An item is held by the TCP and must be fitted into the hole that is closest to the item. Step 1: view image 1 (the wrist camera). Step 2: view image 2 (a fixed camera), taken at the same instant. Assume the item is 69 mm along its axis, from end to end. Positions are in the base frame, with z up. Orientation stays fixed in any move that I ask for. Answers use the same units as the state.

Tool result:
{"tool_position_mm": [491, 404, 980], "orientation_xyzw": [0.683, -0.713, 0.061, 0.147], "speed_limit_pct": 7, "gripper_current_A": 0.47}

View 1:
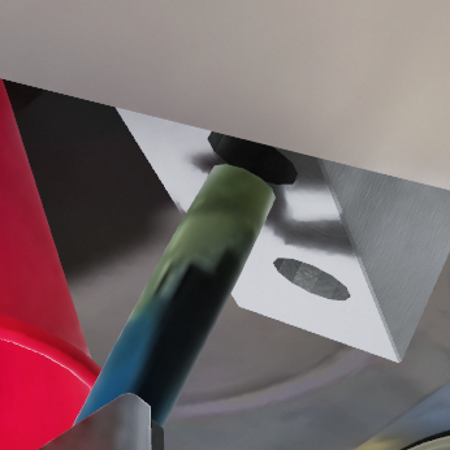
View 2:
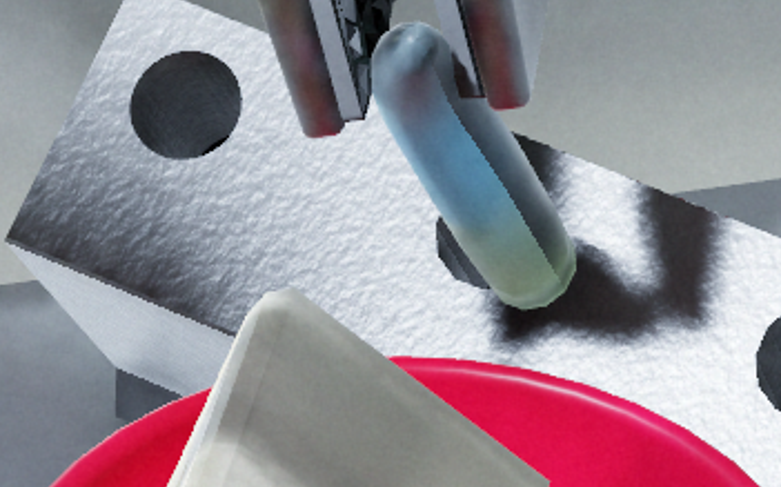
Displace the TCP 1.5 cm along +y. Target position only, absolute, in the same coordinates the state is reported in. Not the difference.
[491, 419, 980]
